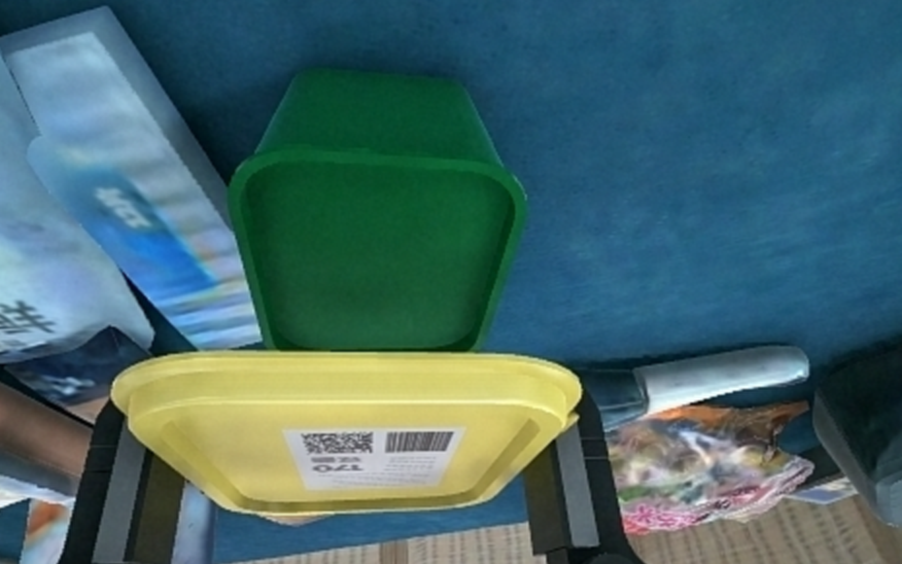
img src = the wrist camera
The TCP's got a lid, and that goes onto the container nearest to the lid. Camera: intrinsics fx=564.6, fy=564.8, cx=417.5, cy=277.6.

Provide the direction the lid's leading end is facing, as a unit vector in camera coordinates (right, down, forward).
[-0.04, -0.85, 0.52]
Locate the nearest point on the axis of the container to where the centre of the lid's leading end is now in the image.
x=377, y=462
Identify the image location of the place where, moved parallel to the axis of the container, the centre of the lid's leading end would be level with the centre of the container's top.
x=365, y=263
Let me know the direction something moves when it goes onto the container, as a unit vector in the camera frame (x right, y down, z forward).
[-0.04, -0.77, 0.63]
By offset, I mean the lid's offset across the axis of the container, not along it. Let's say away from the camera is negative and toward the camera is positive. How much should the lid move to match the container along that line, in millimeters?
-9.7 mm
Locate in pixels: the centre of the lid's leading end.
x=360, y=445
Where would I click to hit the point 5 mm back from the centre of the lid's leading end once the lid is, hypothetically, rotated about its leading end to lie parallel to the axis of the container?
x=360, y=468
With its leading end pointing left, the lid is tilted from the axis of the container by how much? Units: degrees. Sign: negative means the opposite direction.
1
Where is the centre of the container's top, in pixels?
x=378, y=285
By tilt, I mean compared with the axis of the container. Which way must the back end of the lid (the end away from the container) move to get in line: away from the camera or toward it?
Toward it
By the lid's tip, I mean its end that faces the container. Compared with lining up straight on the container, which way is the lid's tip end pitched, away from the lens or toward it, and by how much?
Toward the lens, 8°
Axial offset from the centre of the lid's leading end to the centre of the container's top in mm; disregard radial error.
51.6 mm
